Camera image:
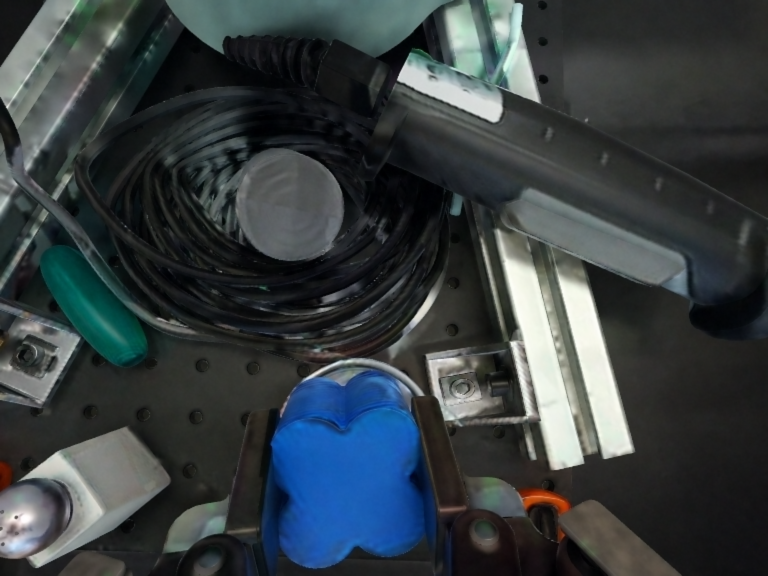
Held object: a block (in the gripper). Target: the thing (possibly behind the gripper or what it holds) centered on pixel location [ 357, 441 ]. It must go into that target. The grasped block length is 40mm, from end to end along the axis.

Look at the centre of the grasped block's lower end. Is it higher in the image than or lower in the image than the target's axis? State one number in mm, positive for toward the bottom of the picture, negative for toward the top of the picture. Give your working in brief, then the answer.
Leading end at (348, 429), target at (357, 441)
Gap along the axis ≈ 33.7 mm
Pushed straight in, it lands at (348, 419)
Its miss has a component of 22.7 px toward the top of the picture
Scale that way ≈ 2.66 px/mm
Offset = 22.7 / 2.66 = 8.5 mm
So: -8.5
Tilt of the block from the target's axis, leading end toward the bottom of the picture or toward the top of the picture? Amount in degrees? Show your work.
Leading end at (348, 429)
30 mm back along its center line: (349, 470)
If it were straight, that would be at (348, 444)
The difference has a component of 26.2 px toward the bottom of the picture
At about 4.05 px/mm, that's 26.2 / 4.05 = 6.5 mm
Its rear end leans asin(6.5 / 30) = 13° that way, so its leading end points toward the top of the picture
So: Up, 13°
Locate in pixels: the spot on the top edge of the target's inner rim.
(357, 366)
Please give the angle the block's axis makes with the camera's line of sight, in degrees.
19°
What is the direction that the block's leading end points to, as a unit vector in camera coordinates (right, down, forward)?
[-0.08, -0.05, 1.00]
